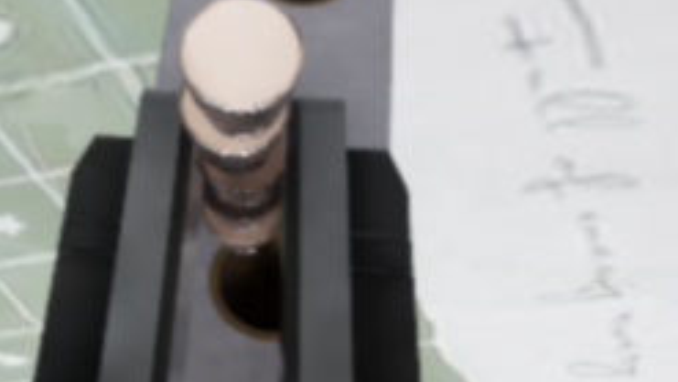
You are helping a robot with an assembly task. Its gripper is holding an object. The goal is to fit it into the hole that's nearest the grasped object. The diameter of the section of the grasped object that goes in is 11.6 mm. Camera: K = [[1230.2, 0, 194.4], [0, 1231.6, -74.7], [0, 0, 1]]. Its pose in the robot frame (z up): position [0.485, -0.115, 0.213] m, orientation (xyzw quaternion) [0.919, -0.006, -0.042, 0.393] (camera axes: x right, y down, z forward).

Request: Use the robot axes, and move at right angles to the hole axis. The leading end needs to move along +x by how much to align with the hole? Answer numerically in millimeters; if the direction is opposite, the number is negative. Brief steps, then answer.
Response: Move right ≈ 4.3 mm, along [1.00, 0.00, -0.05]
Move farther from the camera ≈ -4.0 mm, along [-0.05, 0.00, -1.00]
x: 4.3 × 1.0 + -4.0 × -0.05 = 4.5 mm
Final answer: 4.5
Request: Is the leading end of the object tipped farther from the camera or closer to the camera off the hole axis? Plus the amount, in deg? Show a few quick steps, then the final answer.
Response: If it were straight, the object would be seen about 30° from end-on
It's seen about 12° from end-on
Its back end leans 30 - 12 = 18° closer to the camera, so its leading end points farther from the camera
Final answer: 18° farther
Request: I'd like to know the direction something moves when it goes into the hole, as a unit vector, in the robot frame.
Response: [0.00, -1.00, 0.00]
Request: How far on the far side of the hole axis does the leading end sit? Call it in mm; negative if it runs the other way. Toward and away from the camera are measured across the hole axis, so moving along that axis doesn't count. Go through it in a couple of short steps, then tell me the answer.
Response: Leading end at (244, 227), hole at (273, 279)
Gap along the axis ≈ 8.6 mm
Pushed straight in, it lands at (245, 255)
Its miss has a component of 23.7 px farther from the camera
Scale that way ≈ 5.95 px/mm
Offset = 23.7 / 5.95 = 4.0 mm
Final answer: 4.0
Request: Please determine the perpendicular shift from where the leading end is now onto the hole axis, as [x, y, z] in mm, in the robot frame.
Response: [4.5, 0.0, 3.8]
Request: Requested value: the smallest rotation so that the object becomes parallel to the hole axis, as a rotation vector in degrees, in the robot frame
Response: [-18, 0, 1]
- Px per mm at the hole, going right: 6.6
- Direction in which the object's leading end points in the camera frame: [0.05, 0.43, 0.90]
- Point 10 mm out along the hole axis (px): (273, 246)
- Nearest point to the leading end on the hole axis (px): (273, 251)
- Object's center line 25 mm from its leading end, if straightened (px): (241, 132)
